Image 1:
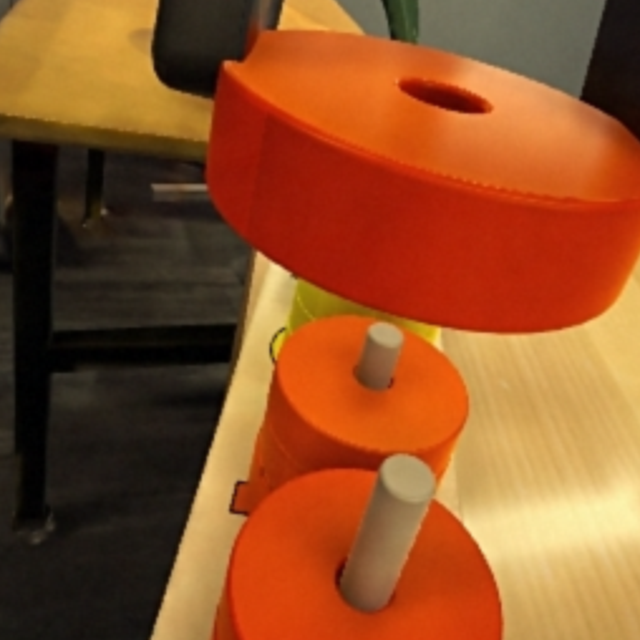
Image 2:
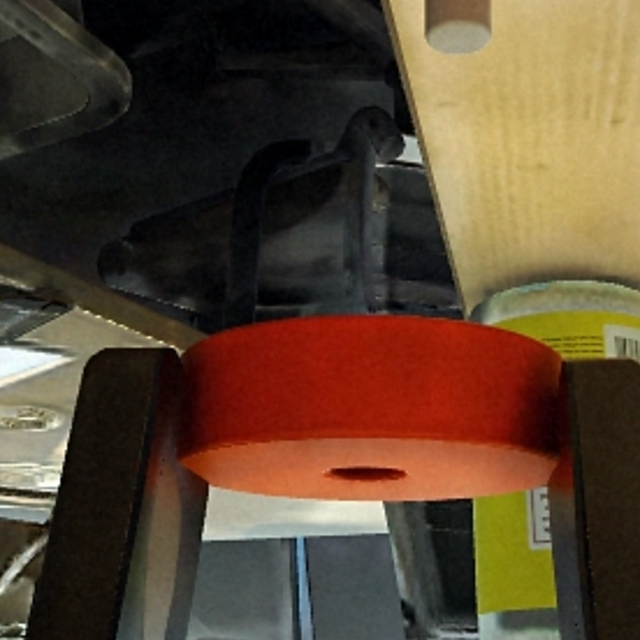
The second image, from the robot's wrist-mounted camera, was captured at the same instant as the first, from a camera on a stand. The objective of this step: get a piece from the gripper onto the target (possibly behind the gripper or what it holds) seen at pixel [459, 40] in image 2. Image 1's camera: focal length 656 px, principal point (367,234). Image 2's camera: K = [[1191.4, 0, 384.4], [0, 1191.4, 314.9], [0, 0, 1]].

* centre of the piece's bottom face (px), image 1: (416,206)
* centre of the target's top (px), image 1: (409,475)
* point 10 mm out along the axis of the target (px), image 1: (433,412)
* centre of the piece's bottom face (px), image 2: (372,368)
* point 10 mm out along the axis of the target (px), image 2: (460,130)
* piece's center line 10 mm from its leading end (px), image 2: (371,472)
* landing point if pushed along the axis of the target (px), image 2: (373,49)
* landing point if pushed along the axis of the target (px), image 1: (334,470)
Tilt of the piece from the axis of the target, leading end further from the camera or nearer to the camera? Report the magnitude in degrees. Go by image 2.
0°
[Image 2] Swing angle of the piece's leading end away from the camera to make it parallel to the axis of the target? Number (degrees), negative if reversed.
0
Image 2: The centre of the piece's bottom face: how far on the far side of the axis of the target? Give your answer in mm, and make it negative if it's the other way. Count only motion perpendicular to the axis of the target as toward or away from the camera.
1.5
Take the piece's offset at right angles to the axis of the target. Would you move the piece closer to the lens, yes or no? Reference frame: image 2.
Yes
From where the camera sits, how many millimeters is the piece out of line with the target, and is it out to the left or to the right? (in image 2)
8.8 mm, to the left
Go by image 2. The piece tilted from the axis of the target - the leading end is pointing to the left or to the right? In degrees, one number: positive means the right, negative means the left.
0
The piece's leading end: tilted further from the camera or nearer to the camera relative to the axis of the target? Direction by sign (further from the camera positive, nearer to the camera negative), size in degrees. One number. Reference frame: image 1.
0
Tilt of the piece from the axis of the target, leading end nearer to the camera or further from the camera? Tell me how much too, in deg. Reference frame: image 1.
0°
